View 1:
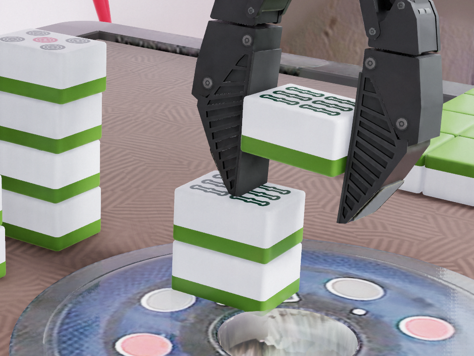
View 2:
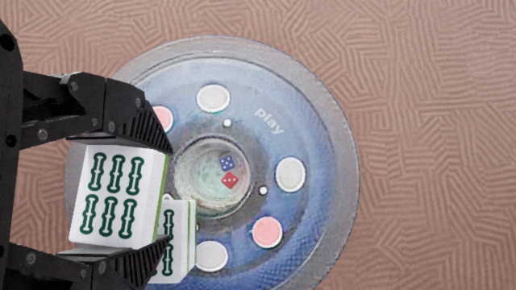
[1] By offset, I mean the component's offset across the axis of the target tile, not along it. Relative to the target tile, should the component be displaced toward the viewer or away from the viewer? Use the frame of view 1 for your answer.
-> Away from the viewer

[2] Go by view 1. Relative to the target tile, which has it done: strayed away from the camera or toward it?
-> toward

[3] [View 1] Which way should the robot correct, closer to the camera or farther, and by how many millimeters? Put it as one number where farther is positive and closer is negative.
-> +9 mm

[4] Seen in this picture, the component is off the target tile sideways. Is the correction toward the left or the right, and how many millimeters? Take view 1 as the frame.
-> Toward the left, 29 mm

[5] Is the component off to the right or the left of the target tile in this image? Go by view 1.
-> The right

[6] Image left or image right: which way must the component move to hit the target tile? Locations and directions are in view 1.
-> Image left

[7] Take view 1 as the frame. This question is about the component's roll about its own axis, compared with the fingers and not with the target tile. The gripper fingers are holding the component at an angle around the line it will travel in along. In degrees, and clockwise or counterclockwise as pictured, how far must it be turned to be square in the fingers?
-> 7 degrees, counterclockwise

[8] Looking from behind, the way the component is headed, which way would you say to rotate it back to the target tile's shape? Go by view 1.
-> Counterclockwise.

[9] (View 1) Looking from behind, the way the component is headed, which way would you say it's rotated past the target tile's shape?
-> Clockwise.

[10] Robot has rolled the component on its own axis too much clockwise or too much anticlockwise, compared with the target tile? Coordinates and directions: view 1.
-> clockwise
